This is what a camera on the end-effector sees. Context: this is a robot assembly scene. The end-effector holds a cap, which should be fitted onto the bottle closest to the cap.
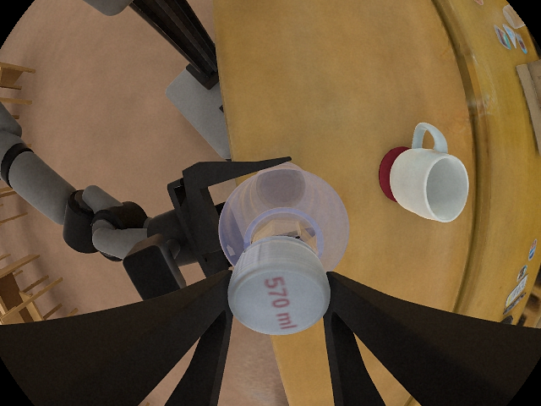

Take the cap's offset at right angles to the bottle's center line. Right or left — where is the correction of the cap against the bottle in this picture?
Right
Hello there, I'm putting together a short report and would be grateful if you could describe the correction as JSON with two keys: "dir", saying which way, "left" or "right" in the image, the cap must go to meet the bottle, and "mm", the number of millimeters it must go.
{"dir": "right", "mm": 1.9}
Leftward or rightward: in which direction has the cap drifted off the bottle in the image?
Leftward
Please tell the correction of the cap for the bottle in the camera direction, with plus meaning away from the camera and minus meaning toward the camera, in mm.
-2.9 mm
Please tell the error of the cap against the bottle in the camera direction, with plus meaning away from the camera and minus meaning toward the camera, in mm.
+2.9 mm
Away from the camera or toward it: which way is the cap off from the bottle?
away
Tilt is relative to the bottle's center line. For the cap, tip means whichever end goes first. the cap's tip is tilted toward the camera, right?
yes
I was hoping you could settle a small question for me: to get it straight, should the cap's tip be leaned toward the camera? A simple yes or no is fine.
No
